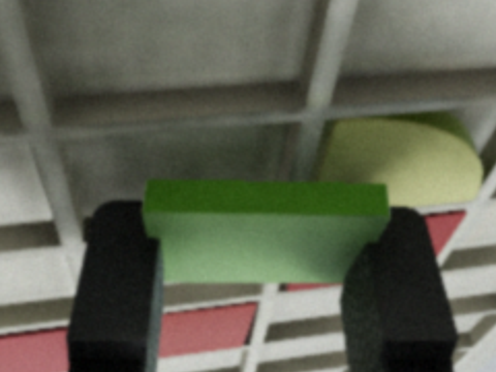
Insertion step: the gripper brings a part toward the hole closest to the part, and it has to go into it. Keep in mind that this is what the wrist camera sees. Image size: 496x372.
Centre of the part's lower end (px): x=262, y=222
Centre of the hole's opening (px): x=183, y=187
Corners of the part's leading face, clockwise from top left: x=144, y=178, x=389, y=183, x=351, y=256, x=160, y=254
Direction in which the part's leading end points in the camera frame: [-0.02, -0.83, 0.56]
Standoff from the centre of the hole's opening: 6.1 mm
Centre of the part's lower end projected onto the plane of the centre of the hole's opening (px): x=255, y=177
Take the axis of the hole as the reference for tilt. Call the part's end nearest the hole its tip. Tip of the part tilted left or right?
Right
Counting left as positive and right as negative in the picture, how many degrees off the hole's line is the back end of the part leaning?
8.5°
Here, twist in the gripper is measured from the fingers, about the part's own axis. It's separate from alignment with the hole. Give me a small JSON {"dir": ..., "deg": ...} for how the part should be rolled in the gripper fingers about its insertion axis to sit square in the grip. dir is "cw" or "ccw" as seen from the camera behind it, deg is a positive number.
{"dir": "cw", "deg": 1.7}
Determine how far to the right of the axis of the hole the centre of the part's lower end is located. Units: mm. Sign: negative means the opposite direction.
+9.0
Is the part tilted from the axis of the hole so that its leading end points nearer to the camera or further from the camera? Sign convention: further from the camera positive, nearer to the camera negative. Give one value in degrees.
-4.4
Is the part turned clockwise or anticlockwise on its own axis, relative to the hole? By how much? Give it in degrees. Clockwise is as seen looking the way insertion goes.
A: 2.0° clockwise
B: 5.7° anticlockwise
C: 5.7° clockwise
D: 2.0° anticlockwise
D
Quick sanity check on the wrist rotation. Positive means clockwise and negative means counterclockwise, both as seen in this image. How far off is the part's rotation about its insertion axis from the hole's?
-2.0°
